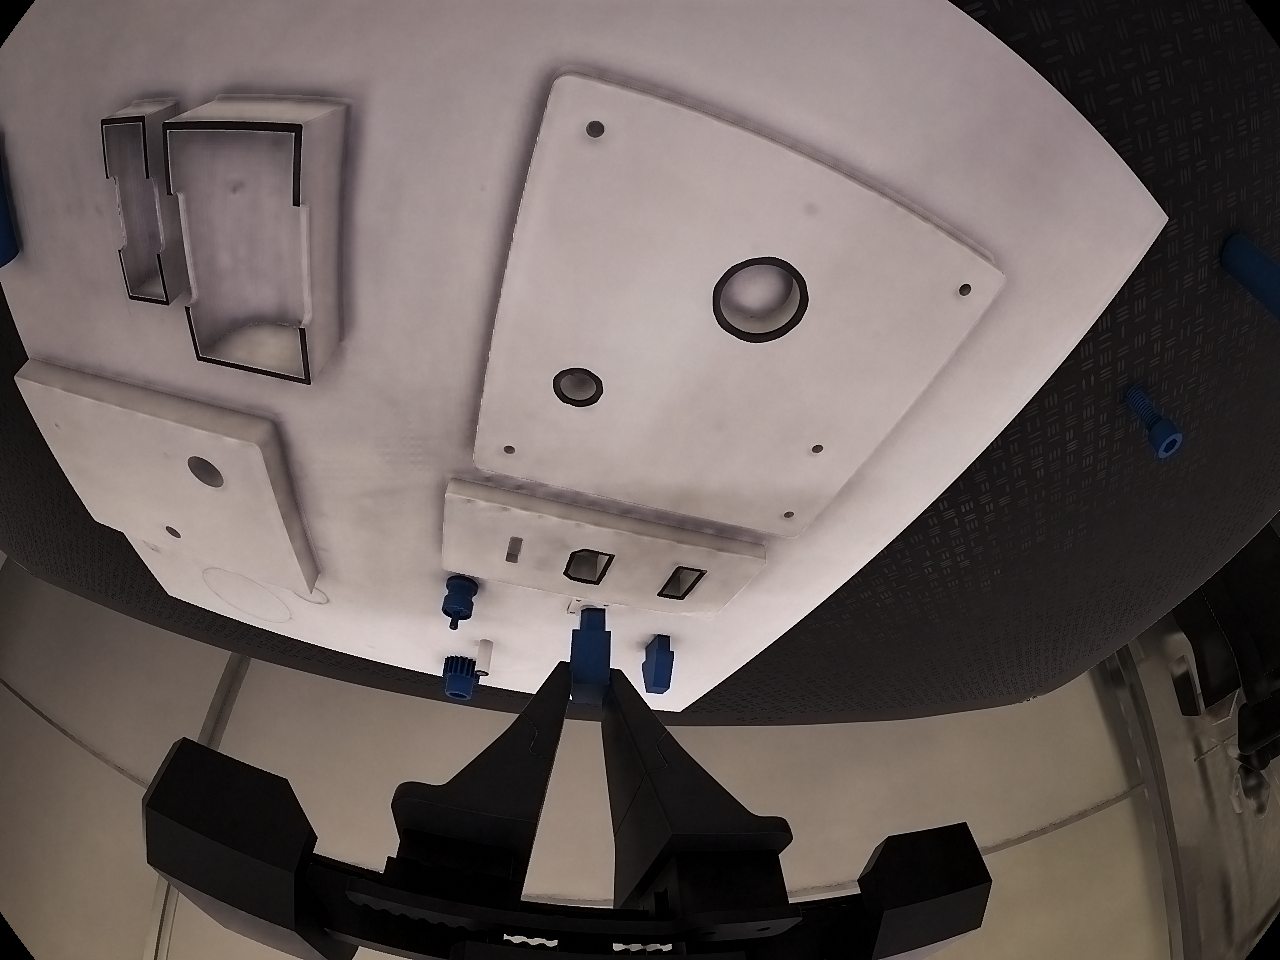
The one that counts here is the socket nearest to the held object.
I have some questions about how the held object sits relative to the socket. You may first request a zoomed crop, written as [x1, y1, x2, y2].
[470, 490, 720, 740]
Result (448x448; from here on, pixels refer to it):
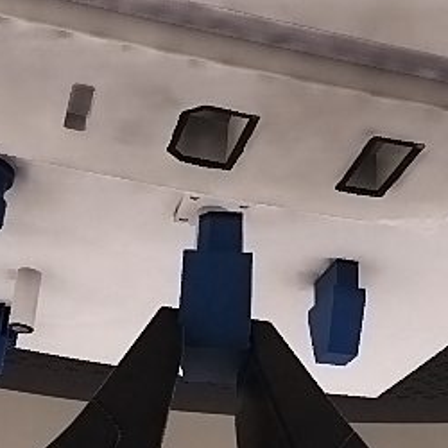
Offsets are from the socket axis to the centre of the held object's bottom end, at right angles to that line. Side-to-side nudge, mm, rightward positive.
-3.6 mm
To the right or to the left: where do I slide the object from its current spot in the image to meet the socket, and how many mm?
To the left, 3.6 mm
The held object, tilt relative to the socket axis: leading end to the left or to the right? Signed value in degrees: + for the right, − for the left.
-0.4
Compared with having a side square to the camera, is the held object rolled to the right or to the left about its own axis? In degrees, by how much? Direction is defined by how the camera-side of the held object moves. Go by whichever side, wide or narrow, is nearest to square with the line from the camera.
2.6° left
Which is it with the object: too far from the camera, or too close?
Too close to the camera, 5.4 mm.
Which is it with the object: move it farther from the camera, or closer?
Move it farther from the camera, 5.4 mm.
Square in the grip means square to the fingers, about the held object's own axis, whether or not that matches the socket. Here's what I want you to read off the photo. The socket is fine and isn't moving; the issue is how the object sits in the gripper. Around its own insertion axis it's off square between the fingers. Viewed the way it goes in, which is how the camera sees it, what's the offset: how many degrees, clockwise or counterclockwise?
10.3 degrees counterclockwise
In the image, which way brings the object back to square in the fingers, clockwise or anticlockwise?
clockwise
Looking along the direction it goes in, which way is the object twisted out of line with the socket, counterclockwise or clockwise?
It's twisted 15.6° counterclockwise out of line.
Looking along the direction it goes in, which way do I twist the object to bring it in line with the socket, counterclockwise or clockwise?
Twist it 15.6° clockwise.
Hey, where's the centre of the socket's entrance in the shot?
(209, 138)
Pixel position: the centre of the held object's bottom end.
(221, 231)
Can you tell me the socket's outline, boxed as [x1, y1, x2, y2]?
[171, 107, 251, 166]
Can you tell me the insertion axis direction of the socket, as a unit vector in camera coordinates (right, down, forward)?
[0.01, -0.75, 0.66]
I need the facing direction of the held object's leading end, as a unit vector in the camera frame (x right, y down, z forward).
[0.01, -0.76, 0.65]
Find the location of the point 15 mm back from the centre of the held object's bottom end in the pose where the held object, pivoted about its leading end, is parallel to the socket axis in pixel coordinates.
(217, 304)
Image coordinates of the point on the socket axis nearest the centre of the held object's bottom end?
(201, 242)
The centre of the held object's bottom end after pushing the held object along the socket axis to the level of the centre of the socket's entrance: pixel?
(228, 125)
